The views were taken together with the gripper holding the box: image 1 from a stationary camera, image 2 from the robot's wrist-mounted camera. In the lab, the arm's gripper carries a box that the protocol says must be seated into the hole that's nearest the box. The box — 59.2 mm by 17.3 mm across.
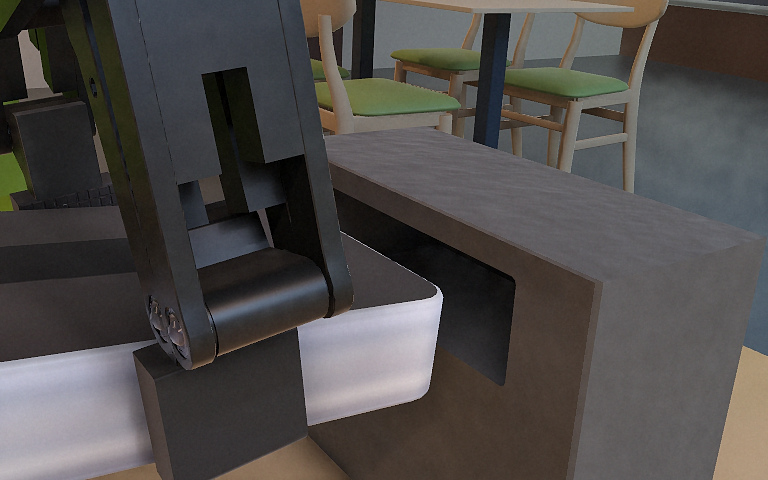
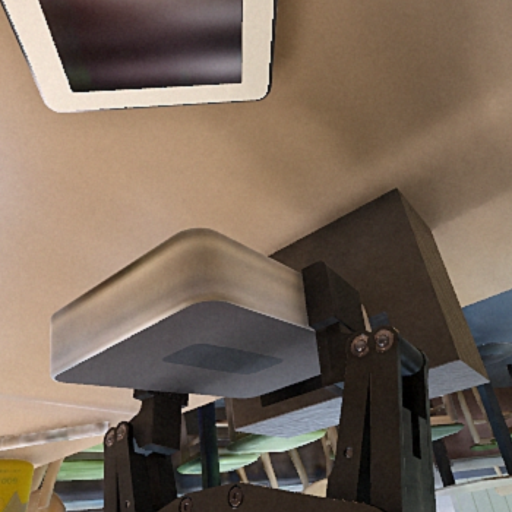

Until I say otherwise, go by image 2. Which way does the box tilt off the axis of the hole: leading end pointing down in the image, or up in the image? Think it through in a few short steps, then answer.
Leading end at (305, 356)
50 mm back along its center line: (218, 335)
If it were straight, that would be at (217, 320)
The difference has a component of 12.7 px down in the image
At about 3.37 px/mm, that's 12.7 / 3.37 = 3.8 mm
Its rear end leans asin(3.8 / 50) = 4° that way, so its leading end points up in the image
So: Up
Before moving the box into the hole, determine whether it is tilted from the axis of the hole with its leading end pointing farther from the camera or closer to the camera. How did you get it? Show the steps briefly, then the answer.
Leading end at (305, 356)
50 mm back along its center line: (218, 335)
If it were straight, that would be at (217, 320)
The difference has a component of 6.1 px closer to the camera
At about 2.35 px/mm, that's 6.1 / 2.35 = 2.6 mm
Its rear end leans asin(2.6 / 50) = 3° that way, so its leading end points farther from the camera
So: Farther
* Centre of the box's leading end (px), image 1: (353, 282)
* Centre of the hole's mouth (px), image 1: (401, 271)
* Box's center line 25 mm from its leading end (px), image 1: (230, 297)
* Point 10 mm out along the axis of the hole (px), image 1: (358, 281)
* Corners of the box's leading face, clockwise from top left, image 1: (289, 199), (451, 291), (435, 388), (282, 276)
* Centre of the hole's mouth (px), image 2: (320, 362)
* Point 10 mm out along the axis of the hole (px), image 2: (306, 356)
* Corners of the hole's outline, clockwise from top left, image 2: (255, 362), (385, 310), (401, 361), (261, 407)
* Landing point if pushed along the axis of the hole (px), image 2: (320, 362)
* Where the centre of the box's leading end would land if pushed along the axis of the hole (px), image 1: (401, 272)
